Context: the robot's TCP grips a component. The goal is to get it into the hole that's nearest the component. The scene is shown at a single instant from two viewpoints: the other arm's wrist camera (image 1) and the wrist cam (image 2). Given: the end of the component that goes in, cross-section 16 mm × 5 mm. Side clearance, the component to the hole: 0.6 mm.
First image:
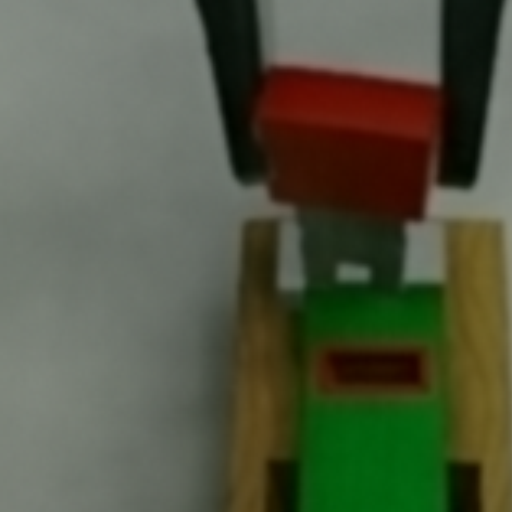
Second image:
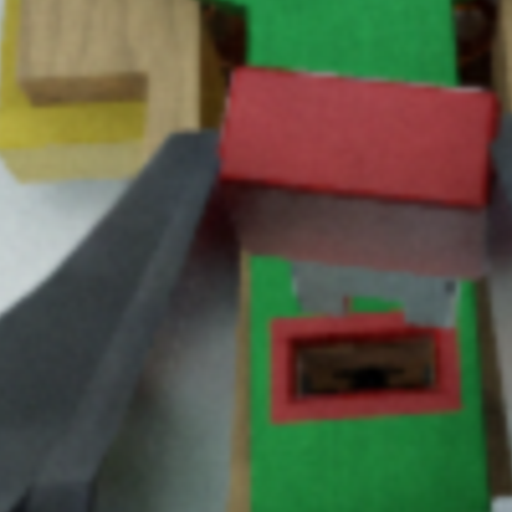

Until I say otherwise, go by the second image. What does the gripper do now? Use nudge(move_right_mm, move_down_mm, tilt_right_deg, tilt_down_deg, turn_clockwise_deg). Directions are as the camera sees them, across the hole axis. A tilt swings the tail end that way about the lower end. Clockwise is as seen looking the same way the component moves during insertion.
nudge(-2.8, 0.2, 1, 3, -10)
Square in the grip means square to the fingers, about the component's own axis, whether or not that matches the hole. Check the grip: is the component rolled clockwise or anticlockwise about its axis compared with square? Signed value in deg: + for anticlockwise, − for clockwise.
-10
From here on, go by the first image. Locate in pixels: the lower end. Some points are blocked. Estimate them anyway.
(355, 287)
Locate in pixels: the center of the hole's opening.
(373, 369)
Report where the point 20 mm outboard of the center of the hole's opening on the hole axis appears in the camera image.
(372, 321)
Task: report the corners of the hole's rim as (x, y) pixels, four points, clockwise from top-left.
(328, 354), (418, 354), (418, 384), (328, 384)
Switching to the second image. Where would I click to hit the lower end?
(381, 305)
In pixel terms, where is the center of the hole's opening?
(364, 364)
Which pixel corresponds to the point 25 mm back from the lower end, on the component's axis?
(372, 235)
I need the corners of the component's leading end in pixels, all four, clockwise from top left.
(316, 281), (451, 296), (447, 330), (311, 314)
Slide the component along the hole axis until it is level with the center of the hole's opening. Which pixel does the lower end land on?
(388, 362)
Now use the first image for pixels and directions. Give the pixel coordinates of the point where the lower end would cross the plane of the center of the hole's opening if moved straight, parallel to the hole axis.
(358, 369)
